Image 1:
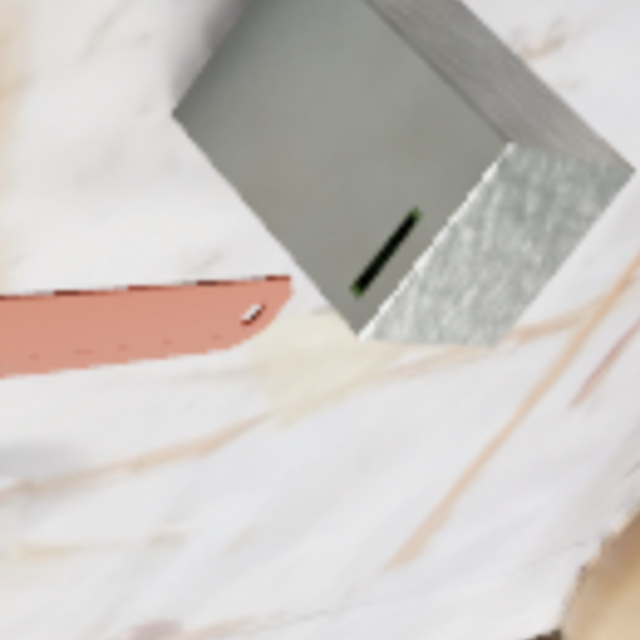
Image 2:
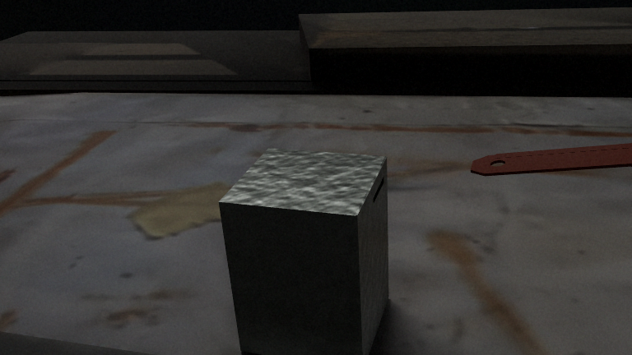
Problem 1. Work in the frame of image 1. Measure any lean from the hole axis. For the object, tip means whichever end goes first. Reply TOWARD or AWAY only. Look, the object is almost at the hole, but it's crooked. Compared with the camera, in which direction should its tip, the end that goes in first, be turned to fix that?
TOWARD

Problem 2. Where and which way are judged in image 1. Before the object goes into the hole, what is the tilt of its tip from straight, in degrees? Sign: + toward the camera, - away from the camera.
-9°

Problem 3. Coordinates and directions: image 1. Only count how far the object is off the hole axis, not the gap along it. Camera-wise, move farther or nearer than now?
Farther

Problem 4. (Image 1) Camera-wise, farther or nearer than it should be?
Nearer

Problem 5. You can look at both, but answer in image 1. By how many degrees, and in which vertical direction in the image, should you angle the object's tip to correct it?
5° down

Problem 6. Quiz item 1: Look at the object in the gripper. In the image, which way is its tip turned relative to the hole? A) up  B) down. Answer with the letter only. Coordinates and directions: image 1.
A

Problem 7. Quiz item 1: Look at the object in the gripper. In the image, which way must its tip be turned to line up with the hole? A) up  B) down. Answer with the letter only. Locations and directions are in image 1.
B

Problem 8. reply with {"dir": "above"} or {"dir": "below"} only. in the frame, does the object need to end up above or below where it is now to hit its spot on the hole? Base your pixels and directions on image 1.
{"dir": "above"}
